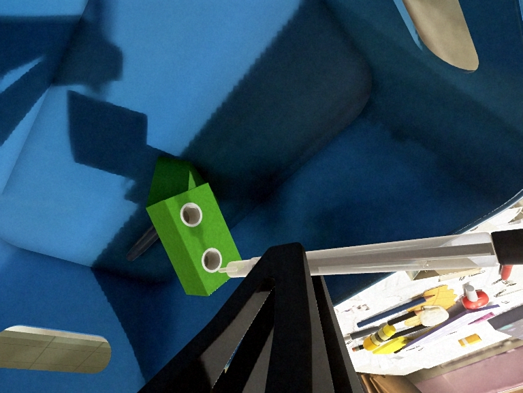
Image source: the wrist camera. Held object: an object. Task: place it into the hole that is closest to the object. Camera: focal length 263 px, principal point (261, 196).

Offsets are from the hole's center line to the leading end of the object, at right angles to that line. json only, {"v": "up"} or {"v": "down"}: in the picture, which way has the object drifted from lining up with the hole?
{"v": "down"}
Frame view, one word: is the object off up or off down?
down
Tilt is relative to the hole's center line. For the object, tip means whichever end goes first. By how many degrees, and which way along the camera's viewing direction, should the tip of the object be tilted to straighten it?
4.4° away from the camera
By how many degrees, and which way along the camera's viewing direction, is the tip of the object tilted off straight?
4.4° toward the camera
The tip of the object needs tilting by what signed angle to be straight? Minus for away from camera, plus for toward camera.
-4.4°
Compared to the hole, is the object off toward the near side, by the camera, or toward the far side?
Toward the far side, 2 mm.
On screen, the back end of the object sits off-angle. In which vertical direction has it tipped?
Up
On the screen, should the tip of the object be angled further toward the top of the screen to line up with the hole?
Yes
